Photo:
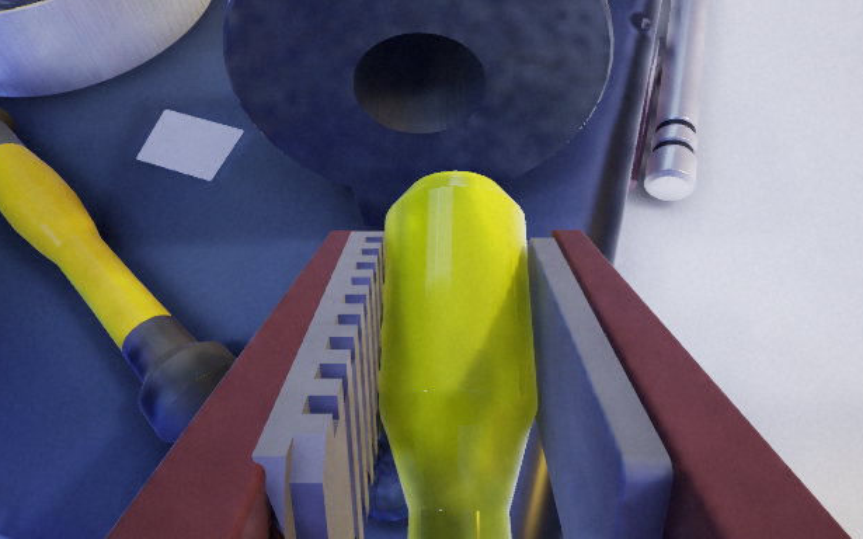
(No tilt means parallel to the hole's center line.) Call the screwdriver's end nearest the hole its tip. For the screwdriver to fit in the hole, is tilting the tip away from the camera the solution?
Yes
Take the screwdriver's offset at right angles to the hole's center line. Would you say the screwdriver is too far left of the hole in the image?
No
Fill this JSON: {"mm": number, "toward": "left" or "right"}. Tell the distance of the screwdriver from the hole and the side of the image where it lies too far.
{"mm": 4.6, "toward": "right"}
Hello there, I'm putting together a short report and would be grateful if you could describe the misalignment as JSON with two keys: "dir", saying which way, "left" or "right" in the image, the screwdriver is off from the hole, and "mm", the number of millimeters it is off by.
{"dir": "right", "mm": 4.6}
